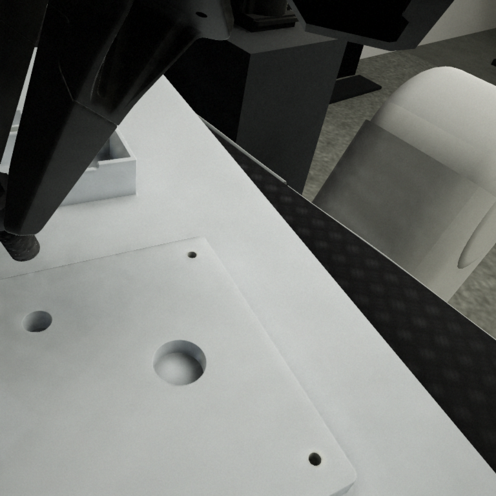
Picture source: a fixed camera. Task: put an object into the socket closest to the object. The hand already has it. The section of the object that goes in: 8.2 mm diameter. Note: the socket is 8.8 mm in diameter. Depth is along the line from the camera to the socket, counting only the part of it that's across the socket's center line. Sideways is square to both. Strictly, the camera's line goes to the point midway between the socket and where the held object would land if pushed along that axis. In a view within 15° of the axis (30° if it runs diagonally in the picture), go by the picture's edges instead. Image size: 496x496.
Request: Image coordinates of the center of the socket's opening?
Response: [37, 321]

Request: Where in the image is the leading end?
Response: [25, 249]

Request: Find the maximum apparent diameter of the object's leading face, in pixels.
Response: 32 px

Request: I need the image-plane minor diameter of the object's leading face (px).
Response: 24 px

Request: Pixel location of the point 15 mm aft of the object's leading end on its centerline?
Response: [7, 221]

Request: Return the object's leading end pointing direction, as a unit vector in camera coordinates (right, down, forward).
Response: [-0.09, 0.50, 0.86]

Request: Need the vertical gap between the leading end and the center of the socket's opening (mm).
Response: 31.7 mm

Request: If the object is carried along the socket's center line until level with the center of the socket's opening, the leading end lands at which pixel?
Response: [39, 319]

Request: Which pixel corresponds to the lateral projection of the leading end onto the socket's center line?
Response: [22, 251]

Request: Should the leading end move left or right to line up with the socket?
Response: Left

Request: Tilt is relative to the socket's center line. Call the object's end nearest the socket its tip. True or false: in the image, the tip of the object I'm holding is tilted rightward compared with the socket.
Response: True

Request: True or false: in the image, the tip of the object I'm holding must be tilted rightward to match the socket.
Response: False

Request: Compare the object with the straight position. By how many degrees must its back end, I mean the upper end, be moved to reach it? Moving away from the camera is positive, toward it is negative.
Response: +15°

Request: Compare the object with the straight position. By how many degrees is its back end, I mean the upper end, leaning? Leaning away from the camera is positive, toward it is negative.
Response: -15°

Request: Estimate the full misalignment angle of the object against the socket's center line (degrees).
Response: 18°
